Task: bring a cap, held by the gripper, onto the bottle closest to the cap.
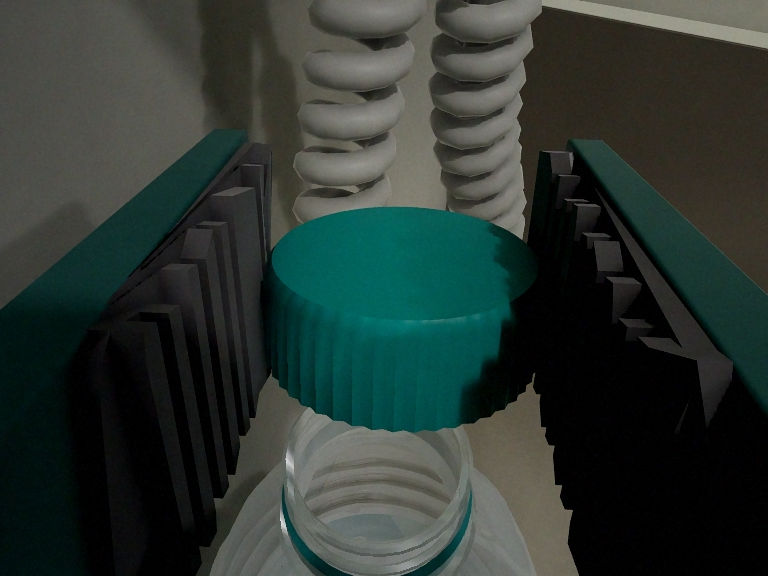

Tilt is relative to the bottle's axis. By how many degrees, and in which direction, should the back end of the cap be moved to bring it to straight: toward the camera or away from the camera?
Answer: 21°, toward the camera

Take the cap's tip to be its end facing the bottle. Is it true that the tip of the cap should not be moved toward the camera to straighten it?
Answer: Yes

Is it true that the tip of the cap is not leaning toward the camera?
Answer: No

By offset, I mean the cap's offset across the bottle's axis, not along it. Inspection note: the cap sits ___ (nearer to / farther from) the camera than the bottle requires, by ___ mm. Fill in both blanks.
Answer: Farther from, 2.6 mm

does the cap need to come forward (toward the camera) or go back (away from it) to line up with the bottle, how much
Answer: forward, 2.6 mm

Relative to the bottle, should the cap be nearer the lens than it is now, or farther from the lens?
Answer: Nearer

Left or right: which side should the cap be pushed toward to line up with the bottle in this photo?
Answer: left

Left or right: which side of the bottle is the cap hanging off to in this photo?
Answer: right
